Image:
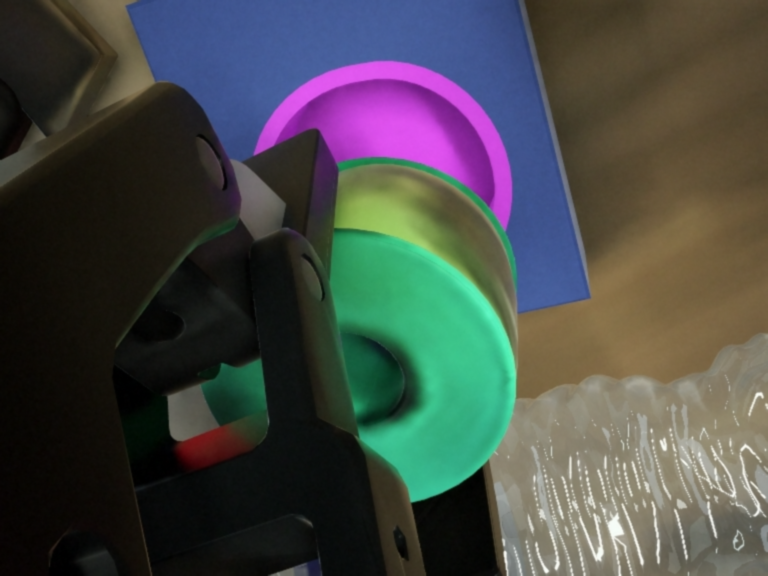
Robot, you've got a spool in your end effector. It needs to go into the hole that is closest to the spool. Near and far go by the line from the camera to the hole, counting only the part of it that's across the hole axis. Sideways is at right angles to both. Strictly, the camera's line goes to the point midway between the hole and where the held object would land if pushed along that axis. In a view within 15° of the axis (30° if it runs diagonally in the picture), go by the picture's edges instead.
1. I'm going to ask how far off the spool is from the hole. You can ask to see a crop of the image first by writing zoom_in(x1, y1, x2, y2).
zoom_in(200, 0, 670, 470)
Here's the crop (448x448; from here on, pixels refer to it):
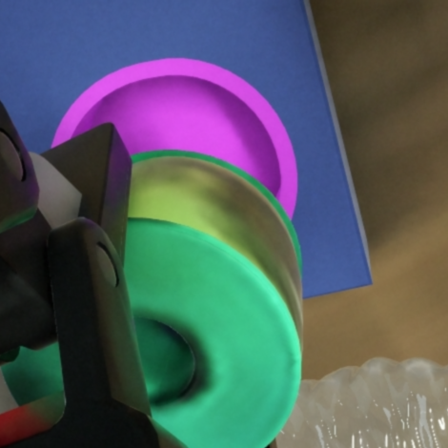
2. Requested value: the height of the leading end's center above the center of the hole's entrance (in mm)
36.3 mm
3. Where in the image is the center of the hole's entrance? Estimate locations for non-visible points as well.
[169, 183]
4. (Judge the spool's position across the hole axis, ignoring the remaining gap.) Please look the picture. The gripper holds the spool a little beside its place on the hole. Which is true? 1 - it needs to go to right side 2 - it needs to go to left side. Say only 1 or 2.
2
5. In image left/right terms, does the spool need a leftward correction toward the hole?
Yes
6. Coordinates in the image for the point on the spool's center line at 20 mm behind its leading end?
[155, 316]
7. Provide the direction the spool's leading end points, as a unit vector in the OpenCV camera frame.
[0.16, -0.43, 0.89]
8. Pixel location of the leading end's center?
[173, 267]
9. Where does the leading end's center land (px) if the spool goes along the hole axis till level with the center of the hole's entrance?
[198, 207]
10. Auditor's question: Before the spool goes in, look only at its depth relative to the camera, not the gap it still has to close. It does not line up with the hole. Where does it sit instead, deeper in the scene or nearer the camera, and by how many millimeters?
Deeper in the scene, 2.2 mm
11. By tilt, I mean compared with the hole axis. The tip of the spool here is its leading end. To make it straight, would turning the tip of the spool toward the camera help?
No
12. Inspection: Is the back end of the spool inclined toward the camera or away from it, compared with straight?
The back end is inclined 2° away from the camera.
